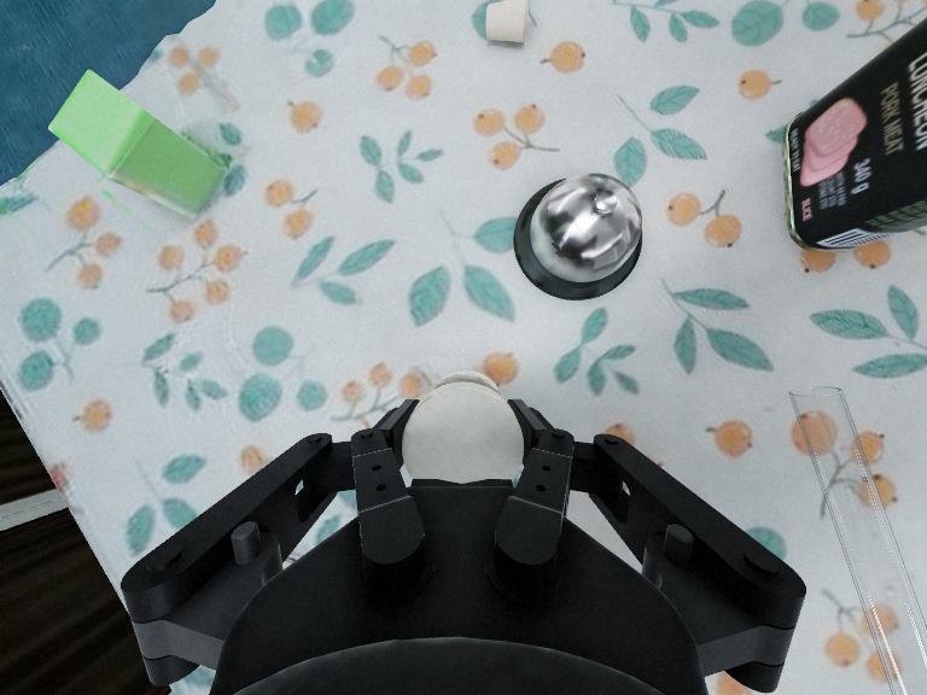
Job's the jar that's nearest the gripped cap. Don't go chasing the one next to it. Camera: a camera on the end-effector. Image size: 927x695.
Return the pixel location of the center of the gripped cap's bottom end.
(463, 437)
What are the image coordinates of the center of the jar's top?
(462, 422)
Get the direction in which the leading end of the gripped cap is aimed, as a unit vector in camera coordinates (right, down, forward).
[0.01, -0.08, 1.00]
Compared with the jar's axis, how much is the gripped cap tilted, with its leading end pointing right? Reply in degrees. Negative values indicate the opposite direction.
-3
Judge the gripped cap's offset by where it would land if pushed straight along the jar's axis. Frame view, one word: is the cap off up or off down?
down
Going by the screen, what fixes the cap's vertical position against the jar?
Bring it higher
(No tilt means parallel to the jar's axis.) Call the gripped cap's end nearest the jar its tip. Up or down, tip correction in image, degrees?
Down 7°
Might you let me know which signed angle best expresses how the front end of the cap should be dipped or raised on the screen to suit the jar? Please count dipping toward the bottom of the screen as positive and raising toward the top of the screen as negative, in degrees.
+7°
